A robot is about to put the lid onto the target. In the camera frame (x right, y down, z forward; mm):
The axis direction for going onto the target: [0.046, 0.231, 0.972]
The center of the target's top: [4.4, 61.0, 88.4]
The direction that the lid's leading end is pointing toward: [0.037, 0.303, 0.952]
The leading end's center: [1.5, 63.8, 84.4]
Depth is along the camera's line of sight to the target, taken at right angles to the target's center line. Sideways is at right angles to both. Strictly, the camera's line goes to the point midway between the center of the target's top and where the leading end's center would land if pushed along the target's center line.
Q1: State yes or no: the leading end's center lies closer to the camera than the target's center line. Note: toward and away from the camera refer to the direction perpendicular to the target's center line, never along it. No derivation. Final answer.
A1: no
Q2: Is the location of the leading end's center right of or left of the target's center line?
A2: left
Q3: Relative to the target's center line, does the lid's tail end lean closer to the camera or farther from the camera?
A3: closer
